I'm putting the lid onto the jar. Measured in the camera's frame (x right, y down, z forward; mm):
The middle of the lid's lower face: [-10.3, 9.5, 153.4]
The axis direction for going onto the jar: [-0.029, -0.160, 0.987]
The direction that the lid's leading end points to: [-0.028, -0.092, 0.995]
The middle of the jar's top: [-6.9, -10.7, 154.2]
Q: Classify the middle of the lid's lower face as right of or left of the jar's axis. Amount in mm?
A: left, 3.5 mm
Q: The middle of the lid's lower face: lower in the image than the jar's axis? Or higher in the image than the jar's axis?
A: lower
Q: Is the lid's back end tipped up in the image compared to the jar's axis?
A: yes
